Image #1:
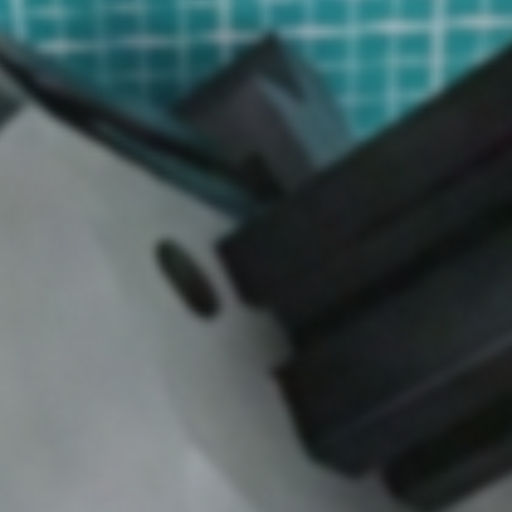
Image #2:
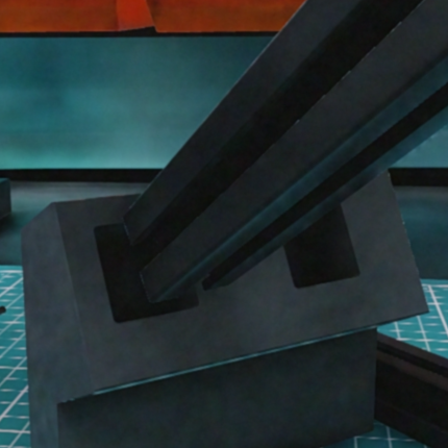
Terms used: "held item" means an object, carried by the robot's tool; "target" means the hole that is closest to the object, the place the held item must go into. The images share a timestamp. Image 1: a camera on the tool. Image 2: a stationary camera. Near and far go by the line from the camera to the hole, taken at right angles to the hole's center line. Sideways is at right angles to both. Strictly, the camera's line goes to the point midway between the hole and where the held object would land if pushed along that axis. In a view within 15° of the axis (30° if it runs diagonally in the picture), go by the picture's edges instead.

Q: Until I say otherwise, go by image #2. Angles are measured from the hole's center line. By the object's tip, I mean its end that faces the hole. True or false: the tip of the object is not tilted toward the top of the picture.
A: True

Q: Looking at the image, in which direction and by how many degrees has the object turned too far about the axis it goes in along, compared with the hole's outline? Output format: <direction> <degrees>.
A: counterclockwise 2

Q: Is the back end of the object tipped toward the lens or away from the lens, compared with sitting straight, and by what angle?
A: Toward the lens, 2°

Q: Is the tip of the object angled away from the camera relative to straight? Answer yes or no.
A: yes

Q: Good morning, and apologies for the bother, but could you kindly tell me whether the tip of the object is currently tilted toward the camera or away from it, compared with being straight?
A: Away
